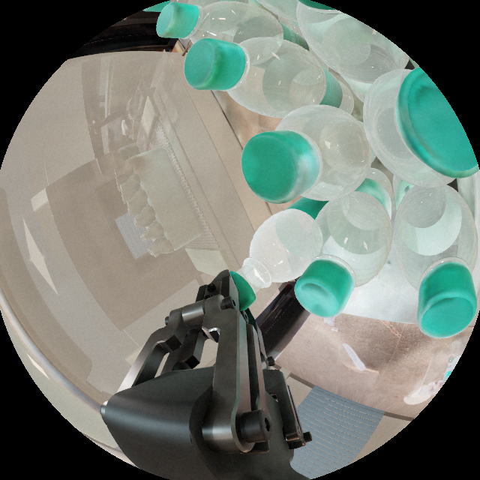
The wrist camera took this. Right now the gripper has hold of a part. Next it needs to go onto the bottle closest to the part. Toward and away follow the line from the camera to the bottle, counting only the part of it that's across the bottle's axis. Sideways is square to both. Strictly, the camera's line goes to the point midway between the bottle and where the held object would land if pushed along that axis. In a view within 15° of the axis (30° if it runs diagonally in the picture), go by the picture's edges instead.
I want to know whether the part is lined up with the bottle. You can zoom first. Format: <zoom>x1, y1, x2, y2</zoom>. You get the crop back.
<zoom>200, 230, 300, 330</zoom>
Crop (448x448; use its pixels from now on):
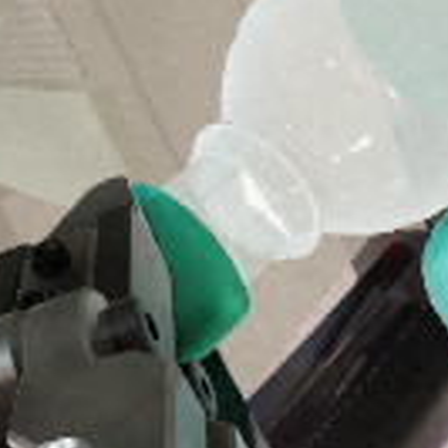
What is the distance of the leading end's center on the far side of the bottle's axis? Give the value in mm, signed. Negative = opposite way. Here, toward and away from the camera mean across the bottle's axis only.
-7.4
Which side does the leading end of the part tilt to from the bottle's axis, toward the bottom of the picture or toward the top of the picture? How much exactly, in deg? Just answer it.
down, 0.9°
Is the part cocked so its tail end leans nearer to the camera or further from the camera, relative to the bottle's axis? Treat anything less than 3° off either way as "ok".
ok
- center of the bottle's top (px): [196, 245]
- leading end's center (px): [186, 253]
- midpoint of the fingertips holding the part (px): [144, 246]
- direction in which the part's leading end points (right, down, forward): [0.72, -0.49, 0.49]
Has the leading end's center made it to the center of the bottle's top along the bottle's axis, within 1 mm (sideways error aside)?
no
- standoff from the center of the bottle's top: 5.5 mm
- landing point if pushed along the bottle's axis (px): [208, 234]
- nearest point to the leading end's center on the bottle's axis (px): [175, 263]
